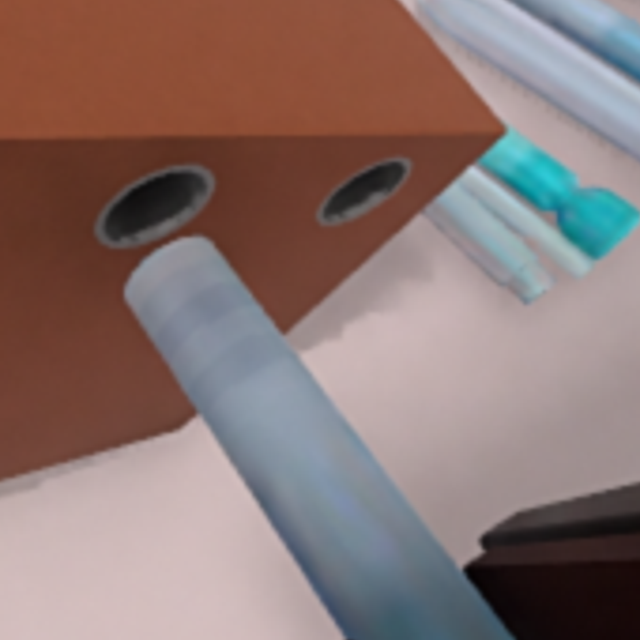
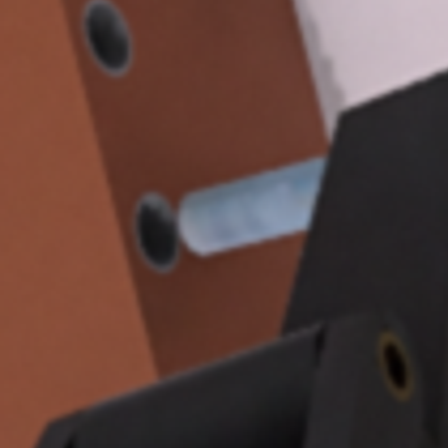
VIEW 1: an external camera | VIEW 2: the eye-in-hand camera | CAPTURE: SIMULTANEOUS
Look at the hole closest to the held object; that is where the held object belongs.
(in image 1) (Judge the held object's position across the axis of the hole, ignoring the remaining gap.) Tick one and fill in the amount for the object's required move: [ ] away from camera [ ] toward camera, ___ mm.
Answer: Toward camera, 1.6 mm
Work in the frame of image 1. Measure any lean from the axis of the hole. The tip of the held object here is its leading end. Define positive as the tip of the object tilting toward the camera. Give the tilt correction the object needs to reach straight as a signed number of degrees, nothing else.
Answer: 4
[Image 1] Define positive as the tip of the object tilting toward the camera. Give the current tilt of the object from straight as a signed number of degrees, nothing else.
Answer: -4
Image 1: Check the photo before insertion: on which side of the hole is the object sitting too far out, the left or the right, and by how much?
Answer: The left, 1.8 mm
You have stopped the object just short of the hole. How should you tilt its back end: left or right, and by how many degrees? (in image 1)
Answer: Left, 7°
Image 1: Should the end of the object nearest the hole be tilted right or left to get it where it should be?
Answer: right
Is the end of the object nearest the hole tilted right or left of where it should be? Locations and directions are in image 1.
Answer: left
